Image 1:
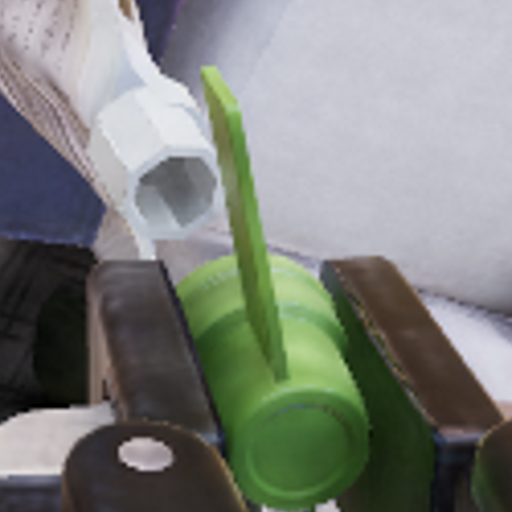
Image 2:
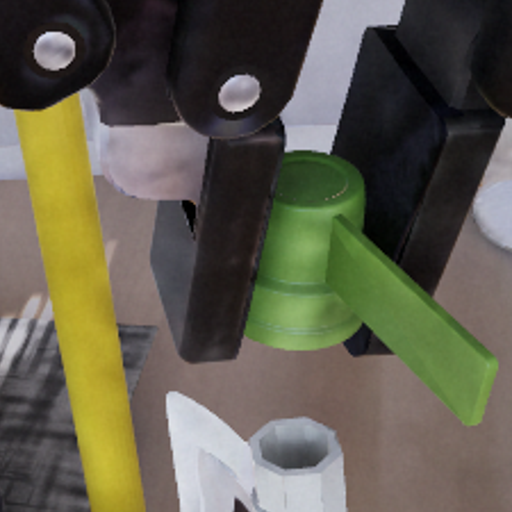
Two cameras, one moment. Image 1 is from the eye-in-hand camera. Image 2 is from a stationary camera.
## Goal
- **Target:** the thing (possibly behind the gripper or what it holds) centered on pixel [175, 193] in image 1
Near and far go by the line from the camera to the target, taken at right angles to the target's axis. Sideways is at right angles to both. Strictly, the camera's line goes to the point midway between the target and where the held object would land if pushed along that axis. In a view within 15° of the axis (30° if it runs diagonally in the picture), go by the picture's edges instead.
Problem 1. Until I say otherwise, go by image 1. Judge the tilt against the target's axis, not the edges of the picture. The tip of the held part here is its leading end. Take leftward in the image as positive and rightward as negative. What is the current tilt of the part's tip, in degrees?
-1.8°

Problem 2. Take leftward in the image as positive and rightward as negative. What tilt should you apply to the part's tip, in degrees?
1.8°

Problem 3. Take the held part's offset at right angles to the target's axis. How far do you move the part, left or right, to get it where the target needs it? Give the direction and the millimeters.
1.7 mm right

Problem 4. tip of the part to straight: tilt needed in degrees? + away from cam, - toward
-9.9°
